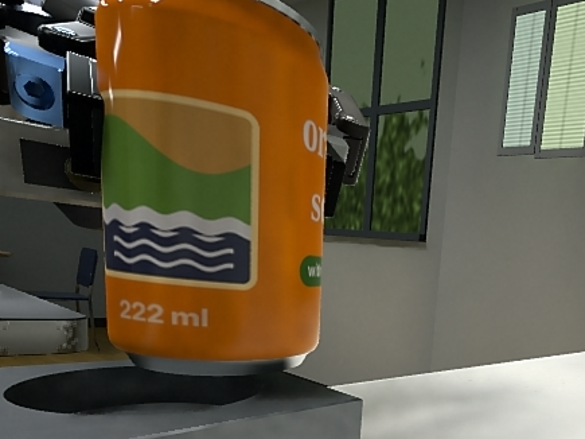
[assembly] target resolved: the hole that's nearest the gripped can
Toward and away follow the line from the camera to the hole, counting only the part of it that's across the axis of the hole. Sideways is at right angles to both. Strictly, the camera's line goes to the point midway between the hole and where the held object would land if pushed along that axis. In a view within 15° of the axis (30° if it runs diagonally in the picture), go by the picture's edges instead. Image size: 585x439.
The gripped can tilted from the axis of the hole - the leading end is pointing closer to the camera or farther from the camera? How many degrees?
farther, 1°
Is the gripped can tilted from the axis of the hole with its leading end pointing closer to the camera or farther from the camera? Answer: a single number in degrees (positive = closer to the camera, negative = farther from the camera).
-1
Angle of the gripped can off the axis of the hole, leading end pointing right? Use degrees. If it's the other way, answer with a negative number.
+1
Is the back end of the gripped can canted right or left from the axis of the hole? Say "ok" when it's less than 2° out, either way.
ok
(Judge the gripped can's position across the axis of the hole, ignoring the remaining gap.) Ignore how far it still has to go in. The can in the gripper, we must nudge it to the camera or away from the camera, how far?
To the camera, 10.1 mm.
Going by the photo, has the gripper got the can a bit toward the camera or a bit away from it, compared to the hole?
A bit away from the camera, 10.1 mm.
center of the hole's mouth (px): [150, 386]
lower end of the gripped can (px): [224, 360]
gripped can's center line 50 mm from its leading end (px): [224, 206]
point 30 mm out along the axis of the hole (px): [150, 284]
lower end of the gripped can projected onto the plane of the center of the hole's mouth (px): [223, 377]
